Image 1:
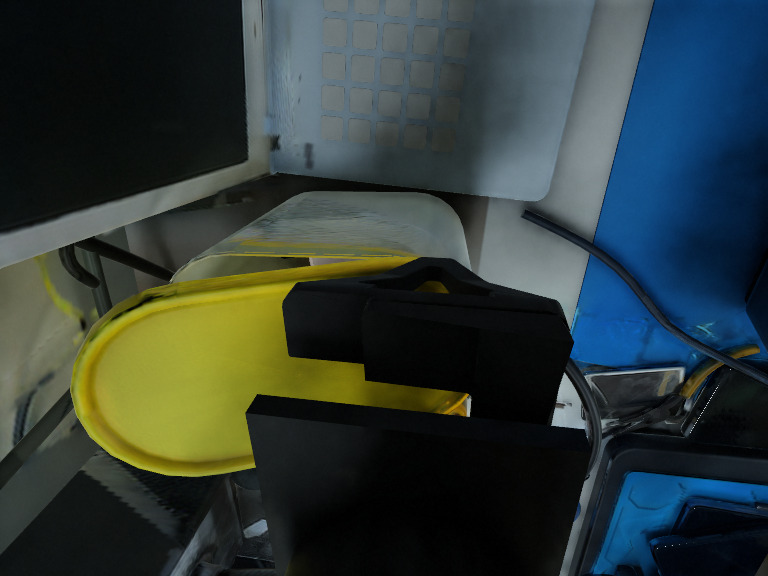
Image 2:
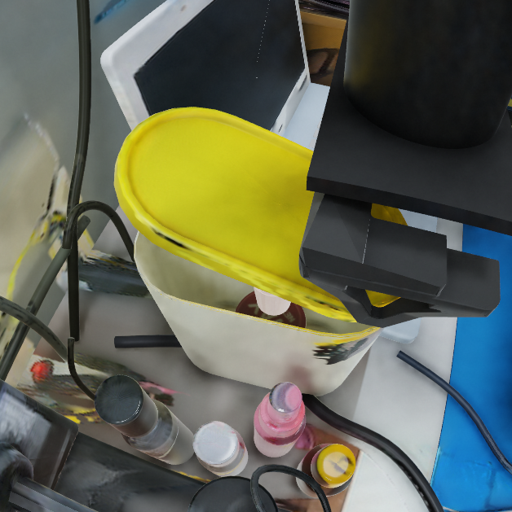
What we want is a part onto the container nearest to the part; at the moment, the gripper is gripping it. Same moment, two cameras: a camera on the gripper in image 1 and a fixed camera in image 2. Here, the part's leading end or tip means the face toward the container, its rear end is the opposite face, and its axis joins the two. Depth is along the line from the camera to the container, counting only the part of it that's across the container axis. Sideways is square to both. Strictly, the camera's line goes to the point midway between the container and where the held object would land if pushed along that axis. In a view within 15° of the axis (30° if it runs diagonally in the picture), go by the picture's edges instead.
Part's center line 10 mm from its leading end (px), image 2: (281, 202)
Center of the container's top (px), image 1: (317, 332)

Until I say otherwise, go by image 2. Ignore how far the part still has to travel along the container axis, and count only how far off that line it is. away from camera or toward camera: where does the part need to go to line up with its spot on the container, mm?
toward camera, 3.8 mm

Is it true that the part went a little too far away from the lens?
Yes
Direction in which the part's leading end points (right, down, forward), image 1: [-0.24, -0.43, 0.87]
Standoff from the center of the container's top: 32.4 mm
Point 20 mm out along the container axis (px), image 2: (268, 233)
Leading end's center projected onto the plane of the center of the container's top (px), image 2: (273, 248)
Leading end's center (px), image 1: (299, 363)
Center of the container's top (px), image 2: (268, 254)
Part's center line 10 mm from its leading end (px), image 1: (301, 377)
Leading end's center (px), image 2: (274, 212)
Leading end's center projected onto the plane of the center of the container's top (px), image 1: (319, 325)

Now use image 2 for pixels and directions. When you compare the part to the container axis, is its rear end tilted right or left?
Right

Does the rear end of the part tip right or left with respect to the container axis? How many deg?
21° right

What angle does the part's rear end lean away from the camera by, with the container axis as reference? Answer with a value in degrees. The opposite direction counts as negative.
-6
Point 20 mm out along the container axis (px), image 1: (305, 355)
